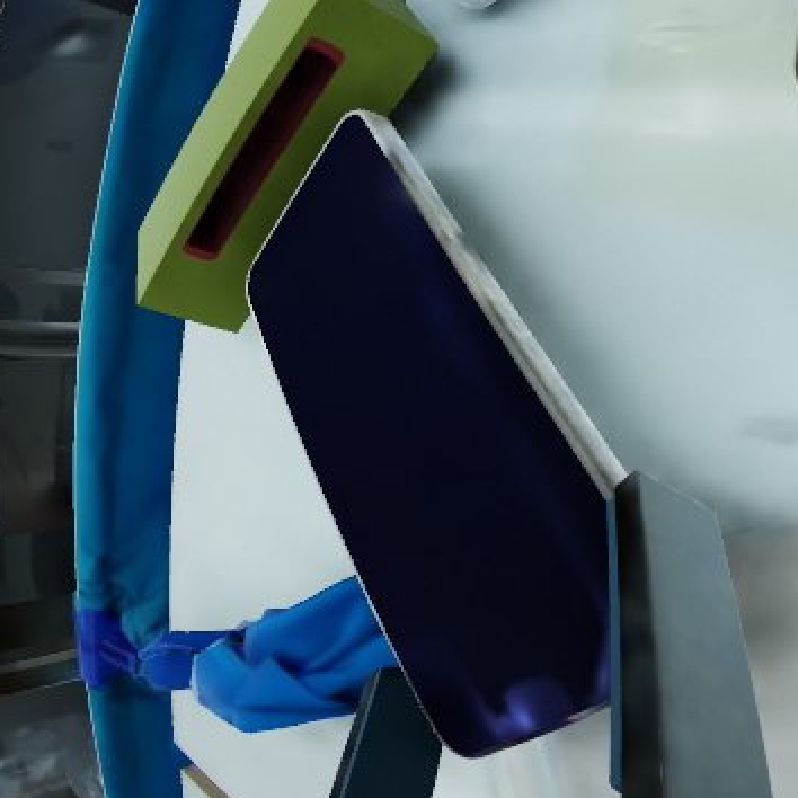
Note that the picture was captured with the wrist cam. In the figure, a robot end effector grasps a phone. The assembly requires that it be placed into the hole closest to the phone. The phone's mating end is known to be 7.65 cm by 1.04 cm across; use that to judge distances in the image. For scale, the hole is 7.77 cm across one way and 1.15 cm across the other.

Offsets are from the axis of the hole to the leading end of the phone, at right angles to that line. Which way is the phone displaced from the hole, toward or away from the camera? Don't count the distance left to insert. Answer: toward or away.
away
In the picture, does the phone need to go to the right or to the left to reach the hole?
It needs to go to the left.
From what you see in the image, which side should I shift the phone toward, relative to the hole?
The left
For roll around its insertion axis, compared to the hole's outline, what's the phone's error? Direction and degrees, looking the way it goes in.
Counterclockwise 3.4°
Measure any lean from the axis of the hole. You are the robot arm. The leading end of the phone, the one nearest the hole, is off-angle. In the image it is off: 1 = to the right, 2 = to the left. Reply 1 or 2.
2
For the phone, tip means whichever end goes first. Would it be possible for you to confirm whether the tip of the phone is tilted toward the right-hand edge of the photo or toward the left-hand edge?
It is tilted toward the left-hand edge.
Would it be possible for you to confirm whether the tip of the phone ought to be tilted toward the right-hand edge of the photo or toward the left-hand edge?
It ought to be tilted toward the right-hand edge.
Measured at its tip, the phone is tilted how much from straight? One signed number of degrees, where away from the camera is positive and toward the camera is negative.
-7.9°
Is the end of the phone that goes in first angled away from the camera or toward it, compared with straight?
toward
